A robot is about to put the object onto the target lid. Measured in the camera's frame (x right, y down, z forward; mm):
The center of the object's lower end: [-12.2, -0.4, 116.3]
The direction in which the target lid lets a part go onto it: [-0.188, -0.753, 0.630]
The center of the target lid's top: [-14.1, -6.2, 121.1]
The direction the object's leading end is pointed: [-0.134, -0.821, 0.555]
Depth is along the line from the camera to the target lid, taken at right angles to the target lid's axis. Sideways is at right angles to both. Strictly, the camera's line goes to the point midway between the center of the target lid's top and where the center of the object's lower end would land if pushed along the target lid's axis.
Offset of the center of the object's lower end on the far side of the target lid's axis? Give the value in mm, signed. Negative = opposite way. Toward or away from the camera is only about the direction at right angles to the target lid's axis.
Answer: 0.1

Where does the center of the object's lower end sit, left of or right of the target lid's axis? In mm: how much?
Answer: Right, 0.4 mm

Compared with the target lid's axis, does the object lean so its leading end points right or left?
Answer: Right

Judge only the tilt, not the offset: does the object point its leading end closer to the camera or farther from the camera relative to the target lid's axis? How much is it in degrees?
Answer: Closer, 6°
